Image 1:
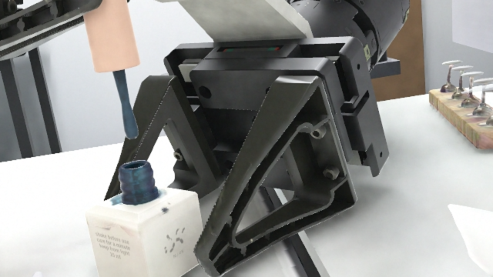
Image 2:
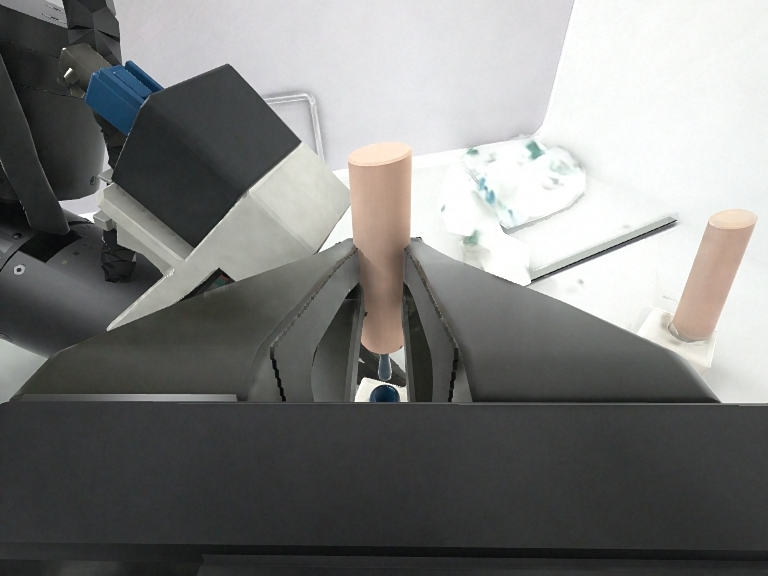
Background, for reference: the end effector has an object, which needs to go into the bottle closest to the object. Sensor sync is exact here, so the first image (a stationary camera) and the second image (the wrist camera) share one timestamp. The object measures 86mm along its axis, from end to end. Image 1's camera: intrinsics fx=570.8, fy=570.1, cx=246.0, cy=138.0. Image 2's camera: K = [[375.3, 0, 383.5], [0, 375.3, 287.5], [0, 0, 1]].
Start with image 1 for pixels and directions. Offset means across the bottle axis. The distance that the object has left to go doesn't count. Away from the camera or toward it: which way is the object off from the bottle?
toward
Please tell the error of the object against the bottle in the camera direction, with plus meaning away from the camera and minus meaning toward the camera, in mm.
-1 mm
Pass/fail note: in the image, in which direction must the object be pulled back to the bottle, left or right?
Left
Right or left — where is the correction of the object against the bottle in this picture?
Left
